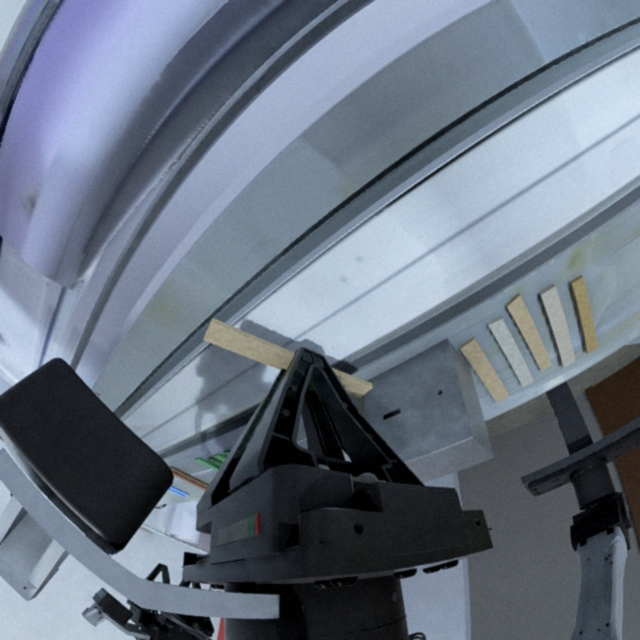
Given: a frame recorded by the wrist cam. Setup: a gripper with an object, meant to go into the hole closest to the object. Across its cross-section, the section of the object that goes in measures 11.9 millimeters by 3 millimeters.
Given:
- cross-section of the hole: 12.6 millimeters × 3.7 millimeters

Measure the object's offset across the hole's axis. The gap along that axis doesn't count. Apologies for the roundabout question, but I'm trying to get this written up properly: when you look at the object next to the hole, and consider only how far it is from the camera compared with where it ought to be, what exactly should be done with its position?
Move it farther from the camera
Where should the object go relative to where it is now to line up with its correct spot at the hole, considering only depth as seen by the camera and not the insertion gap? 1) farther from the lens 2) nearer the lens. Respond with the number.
1
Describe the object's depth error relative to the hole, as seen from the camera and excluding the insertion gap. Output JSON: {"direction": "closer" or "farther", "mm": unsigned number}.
{"direction": "closer", "mm": 8.0}
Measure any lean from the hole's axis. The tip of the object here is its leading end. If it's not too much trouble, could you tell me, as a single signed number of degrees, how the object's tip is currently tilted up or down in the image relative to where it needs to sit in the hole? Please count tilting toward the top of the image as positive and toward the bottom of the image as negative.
+15°
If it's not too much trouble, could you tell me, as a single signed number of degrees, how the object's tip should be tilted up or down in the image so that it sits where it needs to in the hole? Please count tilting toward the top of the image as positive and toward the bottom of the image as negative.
-15°
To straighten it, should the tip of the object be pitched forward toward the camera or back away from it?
The tip should be pitched back away from the camera.
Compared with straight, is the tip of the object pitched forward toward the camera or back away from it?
The tip is pitched forward toward the camera.
